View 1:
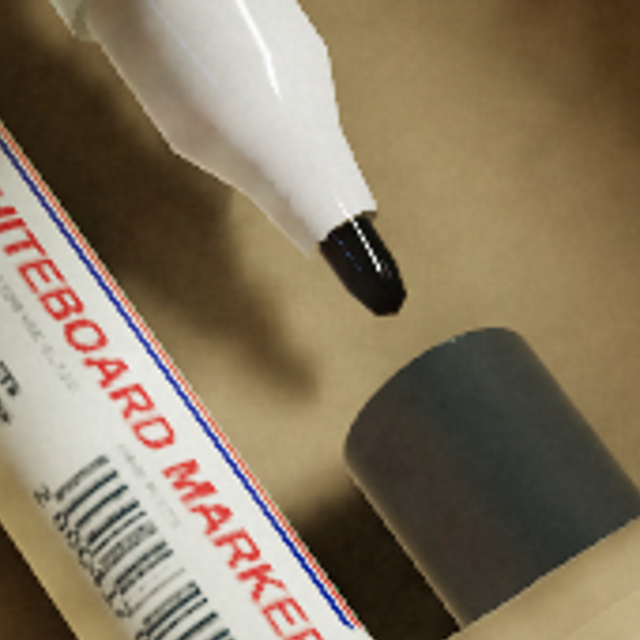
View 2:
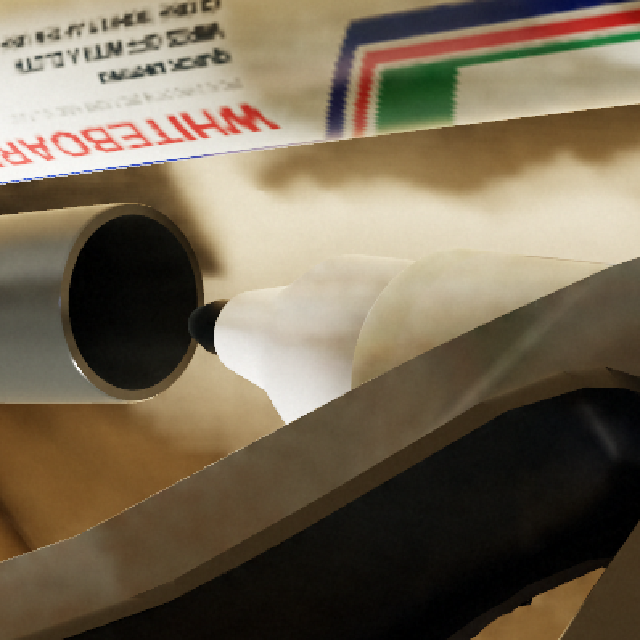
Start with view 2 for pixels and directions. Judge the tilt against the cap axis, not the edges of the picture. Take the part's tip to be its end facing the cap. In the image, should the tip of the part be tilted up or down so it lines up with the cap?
down
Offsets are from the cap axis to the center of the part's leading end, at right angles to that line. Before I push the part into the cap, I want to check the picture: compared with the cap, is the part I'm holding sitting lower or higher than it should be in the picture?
lower
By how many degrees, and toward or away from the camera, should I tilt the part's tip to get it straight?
13 degrees, toward the camera.
